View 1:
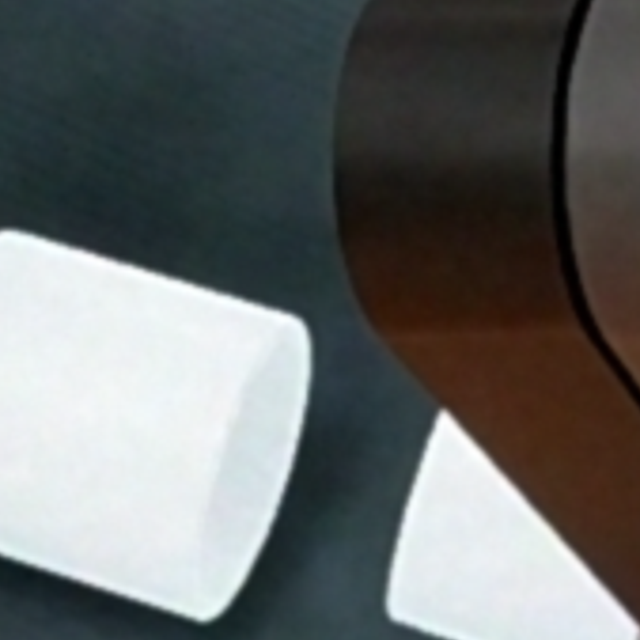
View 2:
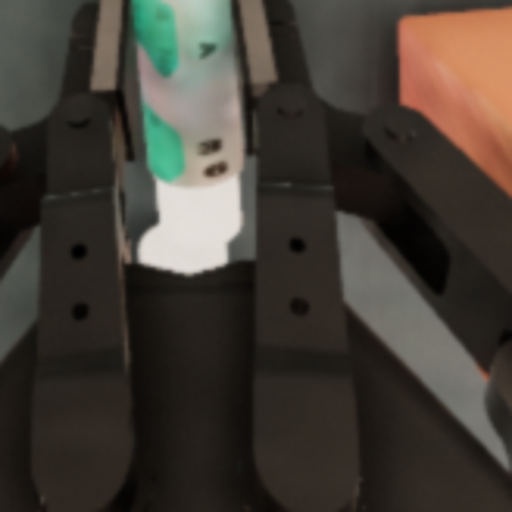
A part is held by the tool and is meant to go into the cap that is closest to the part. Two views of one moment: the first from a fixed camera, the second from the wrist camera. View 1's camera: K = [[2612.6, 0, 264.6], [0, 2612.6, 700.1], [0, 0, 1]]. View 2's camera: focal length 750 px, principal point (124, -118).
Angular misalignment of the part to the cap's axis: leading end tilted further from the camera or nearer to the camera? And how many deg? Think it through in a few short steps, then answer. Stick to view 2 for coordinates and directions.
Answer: If it were straight, the part would be seen about 54° from end-on
It's seen about 56° from end-on
Its tail end leans 56 - 54 = 2° further from the camera, so its leading end points nearer to the camera
Final answer: Nearer, 2°

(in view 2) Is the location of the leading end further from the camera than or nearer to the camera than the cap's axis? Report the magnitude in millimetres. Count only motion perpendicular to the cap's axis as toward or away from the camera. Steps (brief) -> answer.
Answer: View 2: leading end at (200, 222), cap at (182, 247)
View 1: leading end at (437, 478), cap at (252, 471)
Let g be the gap along the axis, d the offset away from view 2's camera, and s the offset to the right in view 2
s ≈ 5.2 mm
In view 2 it looks 5.2 mm out along the axis: 0.79 g + 0.61 d - 0.01 s = 5.2
In view 1 it looks -3.4 mm across the axis (down is positive): 0.65 d + 0.76 s = -3.4
Solving: g = 15.4 mm, d = -11.3 mm
Final answer: Nearer, 11.3 mm

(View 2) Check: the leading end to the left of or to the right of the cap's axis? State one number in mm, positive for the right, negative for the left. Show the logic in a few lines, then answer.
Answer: Leading end at (200, 222), cap at (182, 247)
Gap along the axis ≈ 15.5 mm
Pushed straight in, it lands at (204, 276)
Its miss has a component of 19.8 px to the right
Scale that way ≈ 3.84 px/mm
Offset = 19.8 / 3.84 = 5.2 mm
Final answer: 5.2
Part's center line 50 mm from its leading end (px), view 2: (184, 33)
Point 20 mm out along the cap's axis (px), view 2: (177, 180)
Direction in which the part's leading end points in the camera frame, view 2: [0.09, 0.98, 0.17]
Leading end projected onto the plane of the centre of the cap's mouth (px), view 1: (229, 412)
